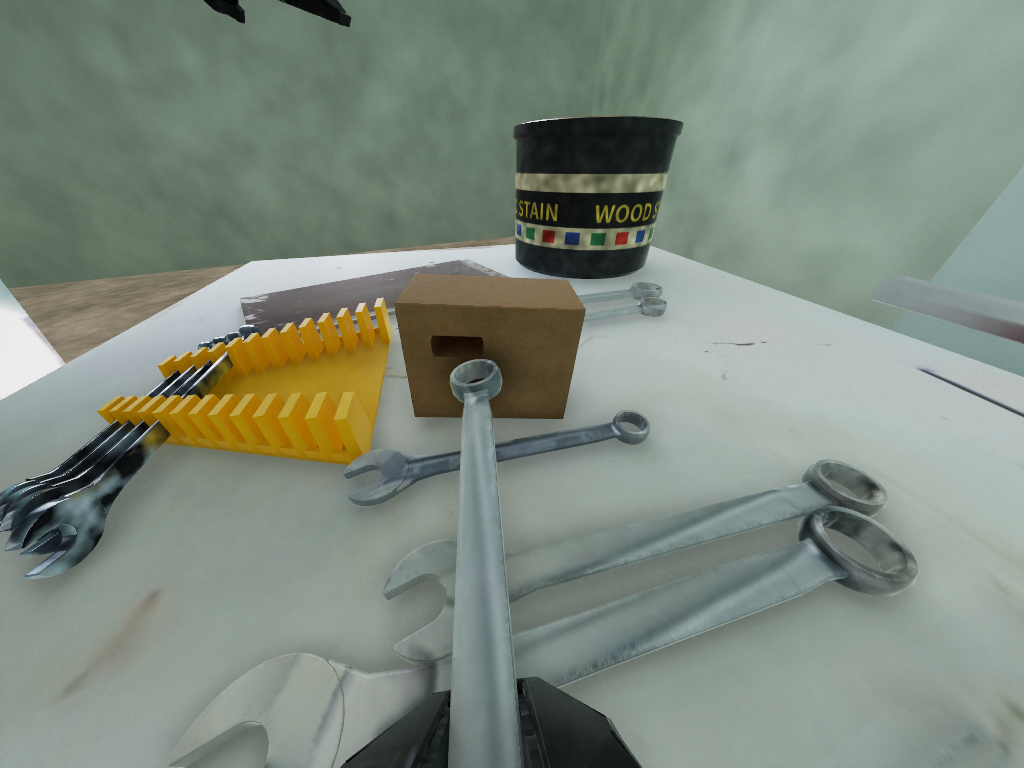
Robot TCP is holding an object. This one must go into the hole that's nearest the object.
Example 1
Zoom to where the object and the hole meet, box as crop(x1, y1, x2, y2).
crop(390, 300, 620, 530)
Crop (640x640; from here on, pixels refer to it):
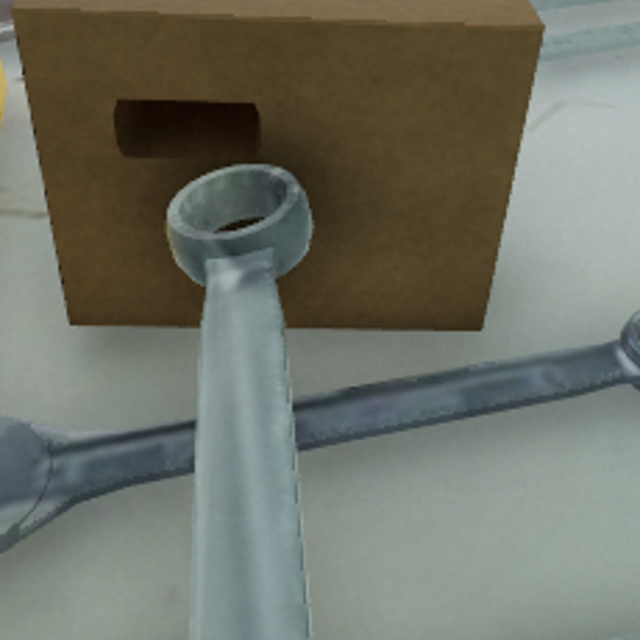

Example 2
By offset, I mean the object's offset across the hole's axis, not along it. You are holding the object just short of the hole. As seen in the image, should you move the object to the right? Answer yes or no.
No

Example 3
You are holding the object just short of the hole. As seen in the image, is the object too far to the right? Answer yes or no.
Yes

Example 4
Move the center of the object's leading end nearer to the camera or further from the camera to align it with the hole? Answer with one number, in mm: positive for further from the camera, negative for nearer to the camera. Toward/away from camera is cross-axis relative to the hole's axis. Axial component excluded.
-5.5

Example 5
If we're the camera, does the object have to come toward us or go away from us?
toward us

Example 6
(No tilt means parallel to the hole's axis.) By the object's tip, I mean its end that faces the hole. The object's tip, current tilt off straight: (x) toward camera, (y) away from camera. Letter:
y

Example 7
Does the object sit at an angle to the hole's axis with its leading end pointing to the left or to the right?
left

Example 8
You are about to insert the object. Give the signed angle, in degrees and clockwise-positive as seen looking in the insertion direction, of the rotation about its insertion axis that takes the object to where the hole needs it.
+12°

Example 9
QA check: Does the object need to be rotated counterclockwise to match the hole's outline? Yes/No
No

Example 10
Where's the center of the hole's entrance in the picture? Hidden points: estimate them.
(188, 130)

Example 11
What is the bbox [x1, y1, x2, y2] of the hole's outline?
[111, 98, 260, 160]

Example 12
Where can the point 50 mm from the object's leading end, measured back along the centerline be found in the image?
(244, 490)

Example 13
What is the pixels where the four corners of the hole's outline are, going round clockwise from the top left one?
(111, 98), (260, 103), (260, 160), (118, 157)

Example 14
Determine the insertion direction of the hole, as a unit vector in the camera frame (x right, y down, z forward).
[-0.04, -0.59, 0.81]

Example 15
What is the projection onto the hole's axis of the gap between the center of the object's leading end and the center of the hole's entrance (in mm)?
3.0 mm

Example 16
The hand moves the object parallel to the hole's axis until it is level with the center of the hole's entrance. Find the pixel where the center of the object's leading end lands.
(240, 175)

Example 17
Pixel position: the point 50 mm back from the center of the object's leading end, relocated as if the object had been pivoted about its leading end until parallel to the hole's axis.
(204, 500)
